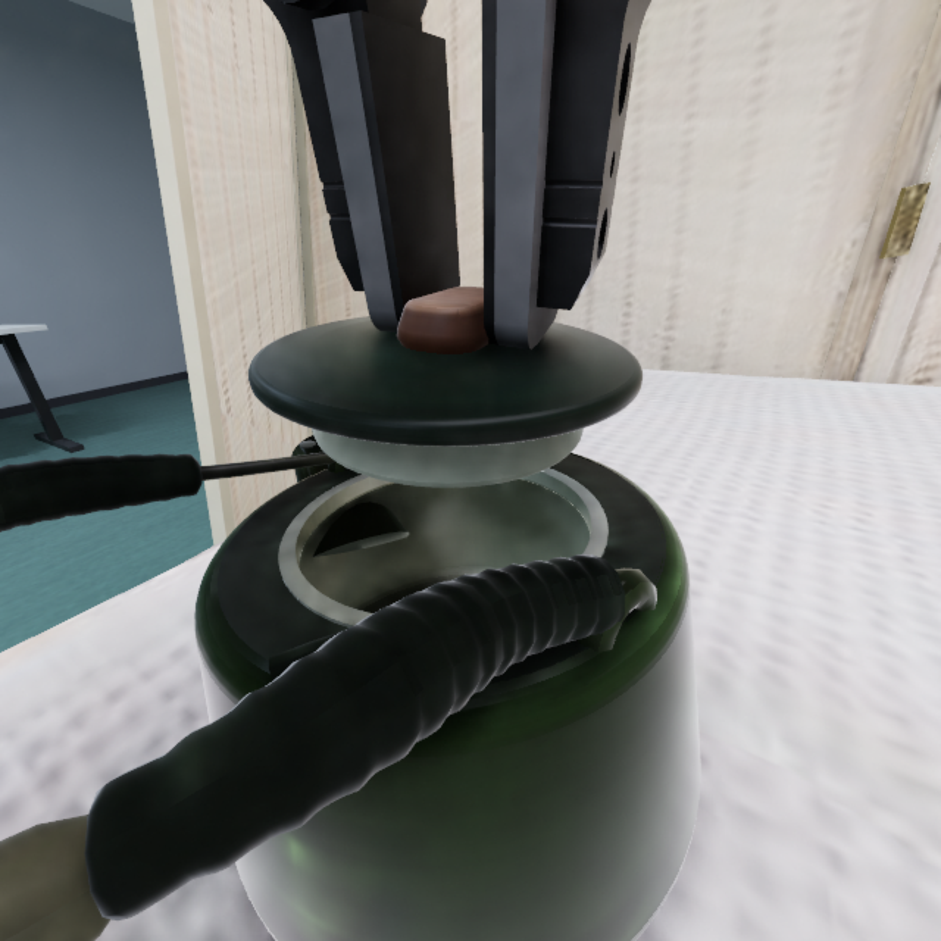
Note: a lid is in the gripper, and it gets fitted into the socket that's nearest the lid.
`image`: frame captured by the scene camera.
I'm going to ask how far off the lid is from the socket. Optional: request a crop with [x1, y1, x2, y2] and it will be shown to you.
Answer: [220, 250, 740, 770]
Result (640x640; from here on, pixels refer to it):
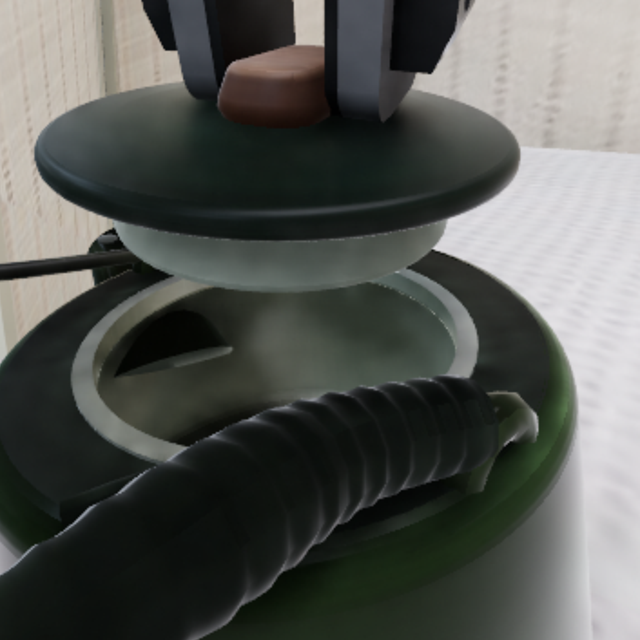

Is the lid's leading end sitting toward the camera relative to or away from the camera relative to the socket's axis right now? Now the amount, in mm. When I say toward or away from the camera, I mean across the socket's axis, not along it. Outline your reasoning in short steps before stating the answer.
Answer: Lower end at (282, 210), socket at (276, 324)
Gap along the axis ≈ 17.0 mm
Pushed straight in, it lands at (291, 311)
Its miss has a component of 12.1 px away from the camera
Scale that way ≈ 3.1 px/mm
Offset = 12.1 / 3.1 = 3.9 mm
=> away, 3.9 mm

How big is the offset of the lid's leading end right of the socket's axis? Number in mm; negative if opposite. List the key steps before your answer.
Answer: Lower end at (282, 210), socket at (276, 324)
Gap along the axis ≈ 17.0 mm
Pushed straight in, it lands at (291, 311)
Its miss has a component of 16.6 px right
Scale that way ≈ 6.37 px/mm
Offset = 16.6 / 6.37 = 2.6 mm
=> 2.6

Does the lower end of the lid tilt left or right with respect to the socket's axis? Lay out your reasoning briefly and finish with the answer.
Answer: Lower end at (282, 210)
20 mm back along its center line: (281, 67)
If it were straight, that would be at (270, 65)
The difference has a component of 10.8 px right
At about 7.67 px/mm, that's 10.8 / 7.67 = 1.4 mm
Its upper end leans asin(1.4 / 20) = 4° that way, so its lower end points left
=> left

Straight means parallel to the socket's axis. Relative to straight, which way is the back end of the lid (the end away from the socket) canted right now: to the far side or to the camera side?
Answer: Camera side

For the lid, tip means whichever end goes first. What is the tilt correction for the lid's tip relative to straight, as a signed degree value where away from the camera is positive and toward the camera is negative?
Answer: -6°
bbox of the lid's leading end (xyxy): [115, 158, 445, 297]
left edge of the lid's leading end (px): (118, 213)
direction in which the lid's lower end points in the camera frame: [-0.02, 0.86, 0.51]
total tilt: 8°
